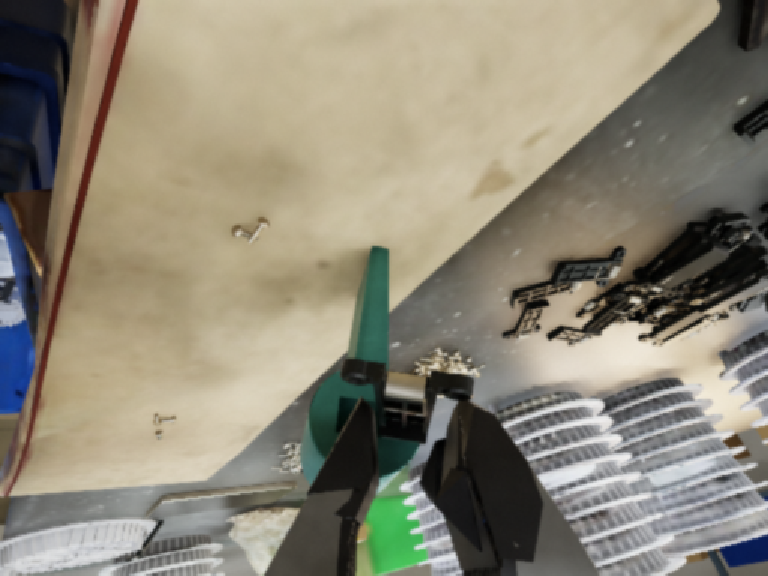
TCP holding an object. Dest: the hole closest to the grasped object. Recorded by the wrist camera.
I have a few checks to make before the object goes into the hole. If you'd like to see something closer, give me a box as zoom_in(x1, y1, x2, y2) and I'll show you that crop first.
zoom_in(320, 300, 550, 530)
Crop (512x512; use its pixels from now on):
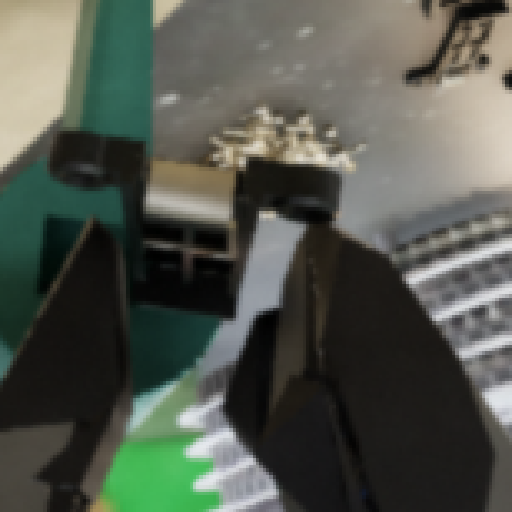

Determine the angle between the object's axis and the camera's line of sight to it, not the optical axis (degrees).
12

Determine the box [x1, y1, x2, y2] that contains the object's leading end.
[132, 257, 240, 322]

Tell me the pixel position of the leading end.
(186, 289)

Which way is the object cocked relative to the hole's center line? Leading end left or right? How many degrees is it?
14° right

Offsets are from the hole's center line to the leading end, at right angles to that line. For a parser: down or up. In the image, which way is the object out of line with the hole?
down

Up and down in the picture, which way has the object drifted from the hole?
Down

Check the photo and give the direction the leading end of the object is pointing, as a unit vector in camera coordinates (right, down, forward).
[0.03, 0.50, 0.87]

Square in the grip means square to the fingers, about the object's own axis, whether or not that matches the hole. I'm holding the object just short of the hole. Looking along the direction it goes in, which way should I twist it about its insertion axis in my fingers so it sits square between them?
Counterclockwise

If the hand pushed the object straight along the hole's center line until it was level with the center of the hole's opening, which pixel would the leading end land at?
(172, 307)

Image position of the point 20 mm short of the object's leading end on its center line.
(187, 254)

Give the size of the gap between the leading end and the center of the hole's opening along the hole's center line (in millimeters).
8.2

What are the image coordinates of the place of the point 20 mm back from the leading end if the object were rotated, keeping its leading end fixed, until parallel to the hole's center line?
(226, 237)

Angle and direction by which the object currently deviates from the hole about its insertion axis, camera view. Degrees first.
6° clockwise

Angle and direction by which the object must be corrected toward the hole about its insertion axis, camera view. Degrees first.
6° counterclockwise

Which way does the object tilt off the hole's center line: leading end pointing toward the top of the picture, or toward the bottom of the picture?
up

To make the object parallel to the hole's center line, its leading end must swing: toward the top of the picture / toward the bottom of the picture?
down

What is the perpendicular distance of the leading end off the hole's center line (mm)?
12.0
